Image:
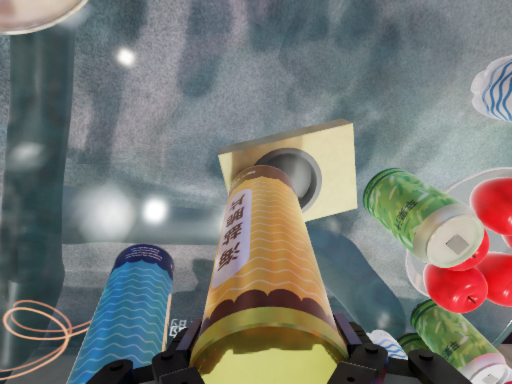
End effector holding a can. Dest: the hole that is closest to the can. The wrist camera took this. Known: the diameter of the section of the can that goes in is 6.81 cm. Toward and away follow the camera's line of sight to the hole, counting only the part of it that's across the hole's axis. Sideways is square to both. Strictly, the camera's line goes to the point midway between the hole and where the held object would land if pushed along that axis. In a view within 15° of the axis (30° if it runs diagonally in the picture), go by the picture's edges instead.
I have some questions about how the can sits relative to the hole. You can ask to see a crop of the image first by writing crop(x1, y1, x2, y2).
crop(120, 74, 430, 384)
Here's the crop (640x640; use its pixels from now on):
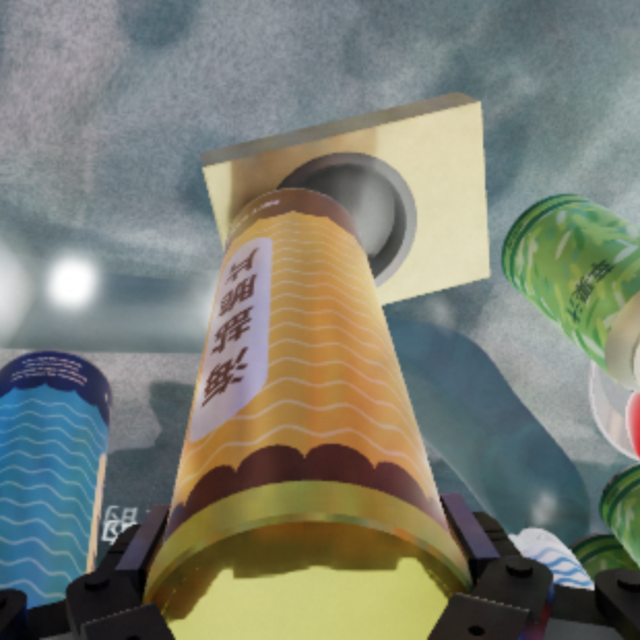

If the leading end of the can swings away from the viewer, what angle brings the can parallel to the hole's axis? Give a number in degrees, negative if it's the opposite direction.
-6

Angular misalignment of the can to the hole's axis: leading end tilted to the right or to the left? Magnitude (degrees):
Right, 8°
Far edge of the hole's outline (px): [368, 282]
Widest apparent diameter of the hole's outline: 139 px
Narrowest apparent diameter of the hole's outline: 123 px
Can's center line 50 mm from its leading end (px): [295, 300]
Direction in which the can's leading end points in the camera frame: [0.00, -0.39, 0.92]
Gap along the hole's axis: 9.9 mm
